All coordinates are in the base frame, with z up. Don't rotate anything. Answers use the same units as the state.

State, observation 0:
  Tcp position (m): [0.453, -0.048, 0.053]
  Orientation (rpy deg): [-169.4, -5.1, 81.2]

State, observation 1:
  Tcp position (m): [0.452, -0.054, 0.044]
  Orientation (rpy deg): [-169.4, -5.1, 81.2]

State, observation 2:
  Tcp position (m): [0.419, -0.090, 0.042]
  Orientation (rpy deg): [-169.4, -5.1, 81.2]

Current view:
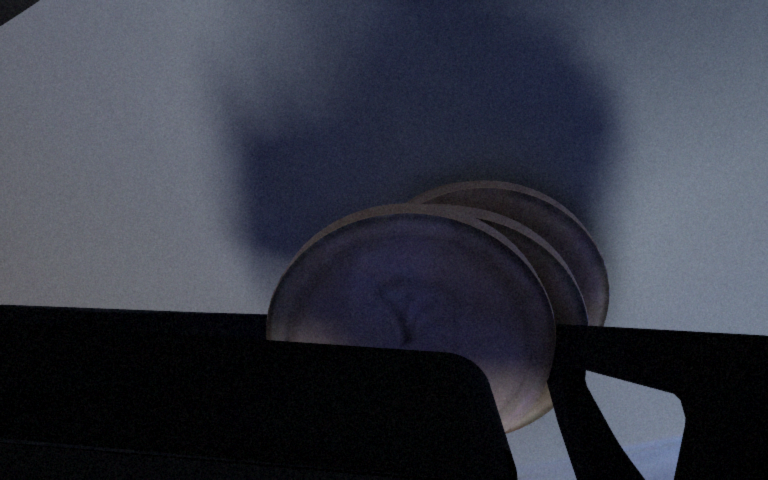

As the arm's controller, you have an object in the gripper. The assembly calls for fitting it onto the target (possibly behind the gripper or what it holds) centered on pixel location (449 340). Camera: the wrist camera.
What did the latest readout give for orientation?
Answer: [-169.4, -5.1, 81.2]
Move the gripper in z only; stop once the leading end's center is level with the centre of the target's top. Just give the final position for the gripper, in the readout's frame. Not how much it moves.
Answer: [0.419, -0.090, 0.038]
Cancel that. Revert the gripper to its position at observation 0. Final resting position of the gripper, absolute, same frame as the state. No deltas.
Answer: [0.453, -0.048, 0.053]
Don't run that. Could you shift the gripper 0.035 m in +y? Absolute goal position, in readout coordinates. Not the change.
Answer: [0.419, -0.055, 0.042]
